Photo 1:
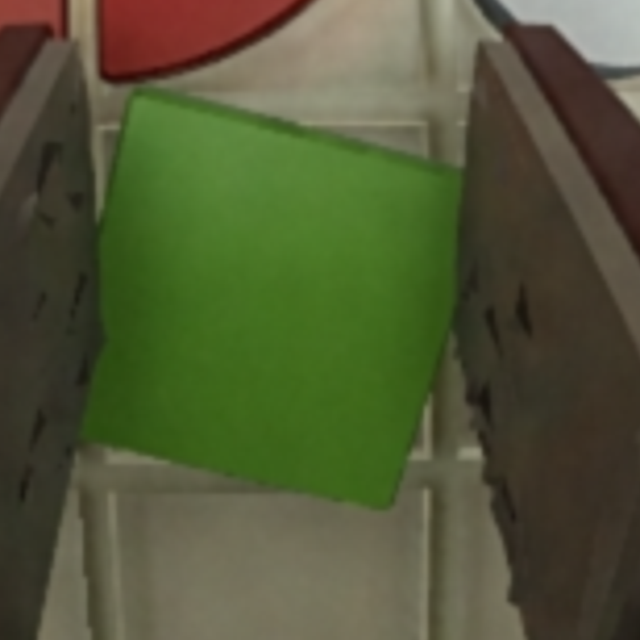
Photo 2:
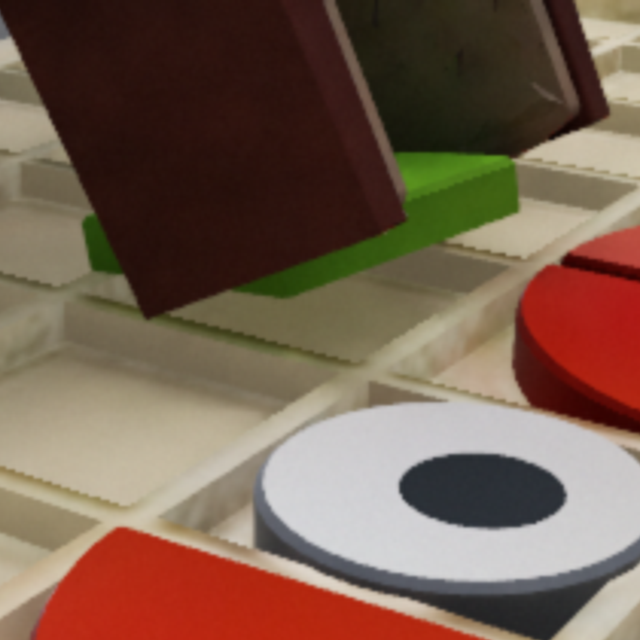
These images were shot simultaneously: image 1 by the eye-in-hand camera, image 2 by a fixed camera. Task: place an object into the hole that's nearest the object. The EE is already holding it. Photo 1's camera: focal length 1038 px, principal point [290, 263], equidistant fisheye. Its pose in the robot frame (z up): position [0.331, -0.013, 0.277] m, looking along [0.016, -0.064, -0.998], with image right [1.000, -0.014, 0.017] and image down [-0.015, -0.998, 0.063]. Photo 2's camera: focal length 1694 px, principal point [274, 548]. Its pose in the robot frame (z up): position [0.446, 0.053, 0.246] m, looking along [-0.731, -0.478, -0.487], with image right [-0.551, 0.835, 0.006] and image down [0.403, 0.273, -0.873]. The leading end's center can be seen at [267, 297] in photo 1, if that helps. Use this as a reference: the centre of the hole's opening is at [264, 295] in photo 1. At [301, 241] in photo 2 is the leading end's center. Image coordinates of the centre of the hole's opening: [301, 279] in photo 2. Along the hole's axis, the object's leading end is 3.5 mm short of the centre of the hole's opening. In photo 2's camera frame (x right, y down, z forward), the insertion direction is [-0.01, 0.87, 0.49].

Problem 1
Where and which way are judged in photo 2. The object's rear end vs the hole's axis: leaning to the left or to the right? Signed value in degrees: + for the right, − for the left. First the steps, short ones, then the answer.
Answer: Leading end at [301, 241]
10 mm back along its center line: [283, 120]
If it were straight, that would be at [303, 122]
The difference has a component of 19.8 px to the left
At about 12.32 px/mm, that's 19.8 / 12.32 = 1.6 mm
Its rear end leans asin(1.6 / 10) = 9° that way, so its leading end points to the right
Final answer: -9
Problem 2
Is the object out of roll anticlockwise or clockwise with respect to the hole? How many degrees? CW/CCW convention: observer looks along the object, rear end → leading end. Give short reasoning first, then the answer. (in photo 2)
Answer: Across its leading end, its midline runs from [180, 283] to [411, 202]
Matched to the hole, that would run from [211, 285] to [380, 201]
So it's rolled about 16° clockwise
Final answer: clockwise, 16 deg
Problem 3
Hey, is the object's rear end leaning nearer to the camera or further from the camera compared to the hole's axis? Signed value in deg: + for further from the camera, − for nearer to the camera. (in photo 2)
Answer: 6
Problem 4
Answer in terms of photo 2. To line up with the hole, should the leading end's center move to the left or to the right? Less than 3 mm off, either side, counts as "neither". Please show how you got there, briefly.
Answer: Leading end at [301, 241], hole at [301, 279]
Gap along the axis ≈ 3.5 mm
Pushed straight in, it lands at [301, 280]
Its miss has a component of 0.2 px to the left
Scale that way ≈ 11.79 px/mm
Offset = 0.2 / 11.79 = 0.0 mm
Final answer: neither
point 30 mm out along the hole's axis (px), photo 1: [258, 352]
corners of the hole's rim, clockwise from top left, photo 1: [93, 124], [430, 119], [431, 460], [103, 465]
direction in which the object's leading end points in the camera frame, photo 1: [-0.02, -0.25, 0.97]
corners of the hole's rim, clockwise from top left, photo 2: [79, 292], [256, 210], [514, 266], [358, 364]
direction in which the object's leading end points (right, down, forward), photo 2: [0.15, 0.91, 0.38]
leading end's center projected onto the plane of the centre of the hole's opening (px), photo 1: [268, 292]
